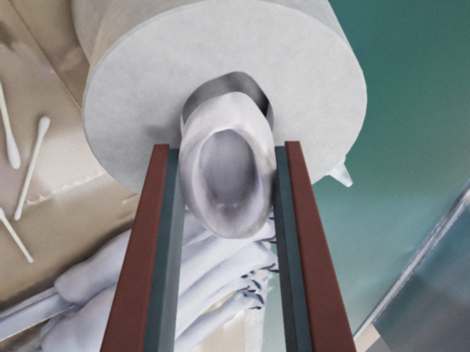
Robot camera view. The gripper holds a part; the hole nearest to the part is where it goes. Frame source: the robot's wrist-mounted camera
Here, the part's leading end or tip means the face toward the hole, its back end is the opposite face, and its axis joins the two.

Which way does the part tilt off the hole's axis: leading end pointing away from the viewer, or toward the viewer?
away
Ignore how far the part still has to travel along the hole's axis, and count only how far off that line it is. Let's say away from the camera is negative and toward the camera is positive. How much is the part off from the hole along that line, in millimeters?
-2.0 mm
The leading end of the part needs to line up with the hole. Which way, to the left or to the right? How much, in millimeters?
right, 0.5 mm
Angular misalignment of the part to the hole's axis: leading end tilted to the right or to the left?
right
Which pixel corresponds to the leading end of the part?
[228, 152]
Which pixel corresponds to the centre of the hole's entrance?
[227, 135]
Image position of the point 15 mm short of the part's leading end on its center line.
[228, 189]
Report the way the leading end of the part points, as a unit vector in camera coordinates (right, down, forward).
[-0.01, -0.75, 0.66]
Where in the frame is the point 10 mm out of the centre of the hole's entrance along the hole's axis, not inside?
[230, 158]
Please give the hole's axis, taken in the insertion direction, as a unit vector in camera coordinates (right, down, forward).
[-0.09, -0.77, 0.63]
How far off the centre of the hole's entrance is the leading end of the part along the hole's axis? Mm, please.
5.7 mm
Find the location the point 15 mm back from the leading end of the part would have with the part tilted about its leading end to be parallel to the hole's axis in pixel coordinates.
[232, 190]
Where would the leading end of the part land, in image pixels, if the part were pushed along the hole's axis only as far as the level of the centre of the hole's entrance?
[226, 139]
